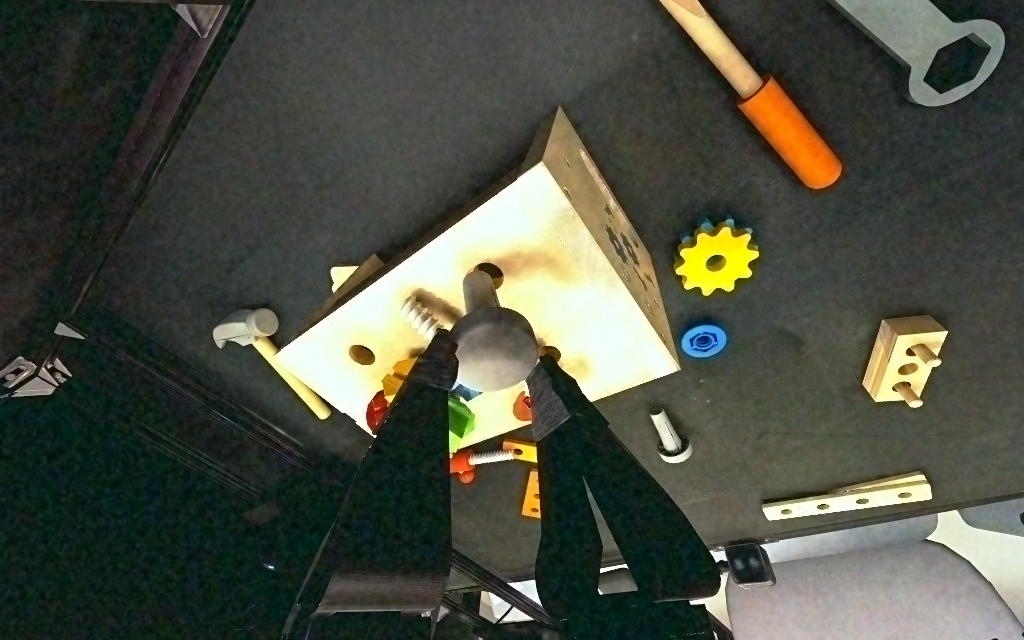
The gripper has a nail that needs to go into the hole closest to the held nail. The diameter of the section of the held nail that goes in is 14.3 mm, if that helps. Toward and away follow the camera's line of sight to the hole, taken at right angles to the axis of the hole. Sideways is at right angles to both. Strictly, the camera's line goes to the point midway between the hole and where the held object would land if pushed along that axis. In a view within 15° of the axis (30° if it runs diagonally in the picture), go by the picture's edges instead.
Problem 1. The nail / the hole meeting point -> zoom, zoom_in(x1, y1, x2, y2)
zoom_in(410, 230, 530, 350)
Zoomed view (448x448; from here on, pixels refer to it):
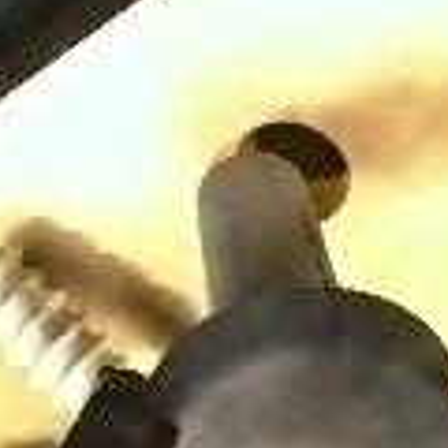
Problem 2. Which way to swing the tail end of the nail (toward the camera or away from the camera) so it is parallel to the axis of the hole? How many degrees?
9 degrees away
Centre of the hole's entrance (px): [290, 175]
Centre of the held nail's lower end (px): [251, 200]
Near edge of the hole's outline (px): [310, 127]
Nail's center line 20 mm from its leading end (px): [271, 287]
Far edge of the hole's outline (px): [271, 222]
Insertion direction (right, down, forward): [0.15, -0.60, 0.79]
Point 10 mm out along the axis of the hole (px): [273, 218]
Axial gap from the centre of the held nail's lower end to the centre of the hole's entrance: 6.1 mm
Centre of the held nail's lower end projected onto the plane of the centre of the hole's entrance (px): [262, 175]
